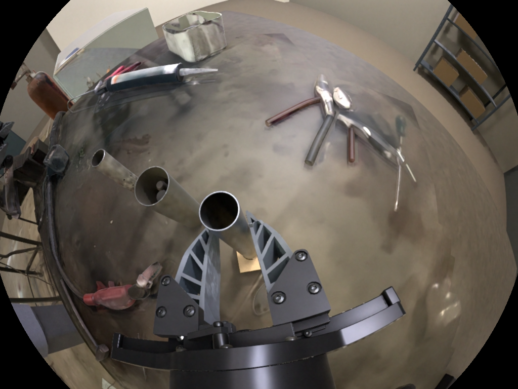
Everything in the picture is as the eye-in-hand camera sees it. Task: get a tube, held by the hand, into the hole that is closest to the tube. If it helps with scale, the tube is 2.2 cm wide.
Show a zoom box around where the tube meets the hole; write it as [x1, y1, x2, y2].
[200, 200, 300, 300]
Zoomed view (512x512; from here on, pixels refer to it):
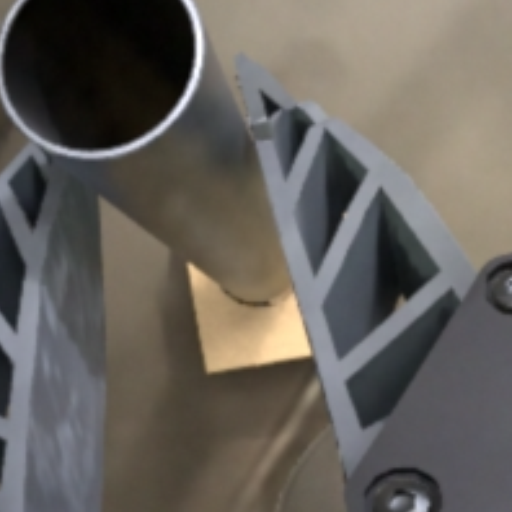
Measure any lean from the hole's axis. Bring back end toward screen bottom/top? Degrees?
Toward screen bottom, 6°
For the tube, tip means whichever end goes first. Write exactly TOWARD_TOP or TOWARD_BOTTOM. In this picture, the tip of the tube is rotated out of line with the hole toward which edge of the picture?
TOWARD_BOTTOM
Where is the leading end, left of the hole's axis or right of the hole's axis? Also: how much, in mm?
0 mm
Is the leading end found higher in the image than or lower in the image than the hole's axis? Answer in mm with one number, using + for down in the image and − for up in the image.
0
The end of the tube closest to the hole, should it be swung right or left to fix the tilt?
It should be swung left.
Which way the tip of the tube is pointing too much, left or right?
It points too much to the right.
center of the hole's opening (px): [258, 260]
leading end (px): [257, 259]
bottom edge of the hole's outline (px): [258, 307]
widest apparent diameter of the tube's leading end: 86 px
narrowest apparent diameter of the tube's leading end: 84 px
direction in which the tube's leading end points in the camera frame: [0.06, 0.42, 0.91]
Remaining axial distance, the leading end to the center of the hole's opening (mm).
Can't tell exactly when looking along the axis: about 0 to 26 mm. A side view would help.
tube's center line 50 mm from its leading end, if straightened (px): [247, 255]
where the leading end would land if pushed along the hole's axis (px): [257, 260]
